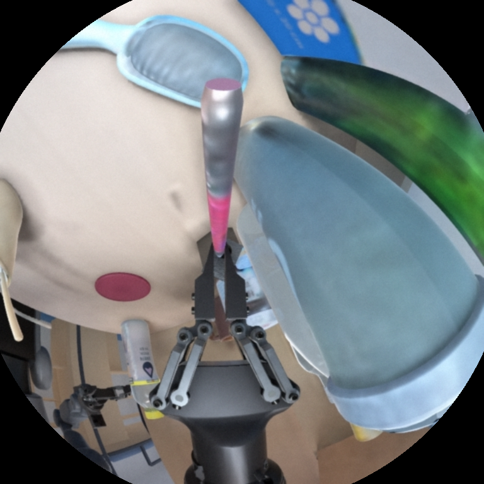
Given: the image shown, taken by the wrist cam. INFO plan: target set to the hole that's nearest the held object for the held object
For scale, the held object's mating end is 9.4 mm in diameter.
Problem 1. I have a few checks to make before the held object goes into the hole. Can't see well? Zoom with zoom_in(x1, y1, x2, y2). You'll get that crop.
zoom_in(170, 210, 270, 310)
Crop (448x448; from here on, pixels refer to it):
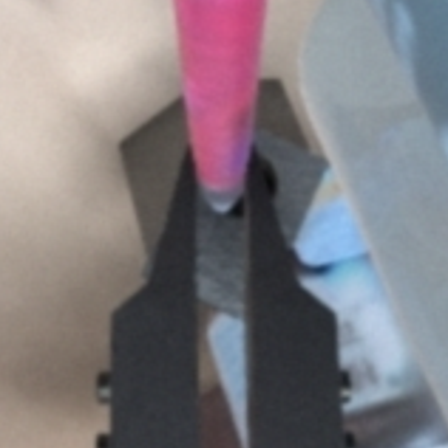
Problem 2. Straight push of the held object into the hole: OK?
Not yet. Swing the held object's back end 9° toward the bottom of the picture, pivoting on its leading end. Move the held object 5 mm right and 4 mm toward the top of the picture. Then guide it straight in.
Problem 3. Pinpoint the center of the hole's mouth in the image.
(244, 183)
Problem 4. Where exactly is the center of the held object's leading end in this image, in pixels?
(222, 201)
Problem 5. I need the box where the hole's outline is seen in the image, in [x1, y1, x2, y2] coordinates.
[210, 150, 277, 217]
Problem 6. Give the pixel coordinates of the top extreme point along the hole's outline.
(244, 150)
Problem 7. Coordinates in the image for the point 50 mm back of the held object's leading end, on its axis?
(221, 126)
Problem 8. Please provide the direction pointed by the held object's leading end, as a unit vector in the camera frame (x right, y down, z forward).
[-0.11, 0.30, 0.95]
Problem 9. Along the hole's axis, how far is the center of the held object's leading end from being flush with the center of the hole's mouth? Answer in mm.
Hard to tell when looking along the axis: probably 0 to 6 mm. A look from the side would settle it.
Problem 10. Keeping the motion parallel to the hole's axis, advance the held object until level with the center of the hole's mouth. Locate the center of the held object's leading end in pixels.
(222, 202)
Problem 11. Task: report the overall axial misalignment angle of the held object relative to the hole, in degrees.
10°
